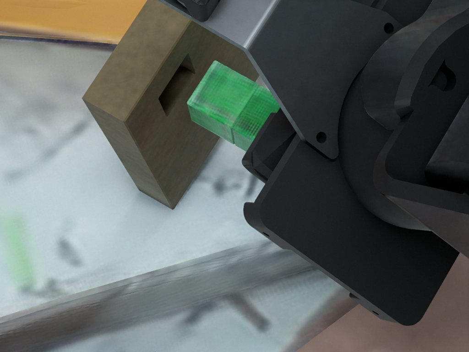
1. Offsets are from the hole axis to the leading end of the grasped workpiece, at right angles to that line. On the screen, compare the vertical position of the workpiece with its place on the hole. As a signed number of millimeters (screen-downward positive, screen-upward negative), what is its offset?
-3 mm

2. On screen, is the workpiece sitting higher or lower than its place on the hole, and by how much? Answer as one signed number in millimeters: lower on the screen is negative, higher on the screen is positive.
+3 mm

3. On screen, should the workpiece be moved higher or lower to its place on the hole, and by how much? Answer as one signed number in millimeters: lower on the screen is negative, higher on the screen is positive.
-3 mm

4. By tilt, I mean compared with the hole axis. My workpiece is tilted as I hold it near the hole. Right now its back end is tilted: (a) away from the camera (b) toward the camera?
a
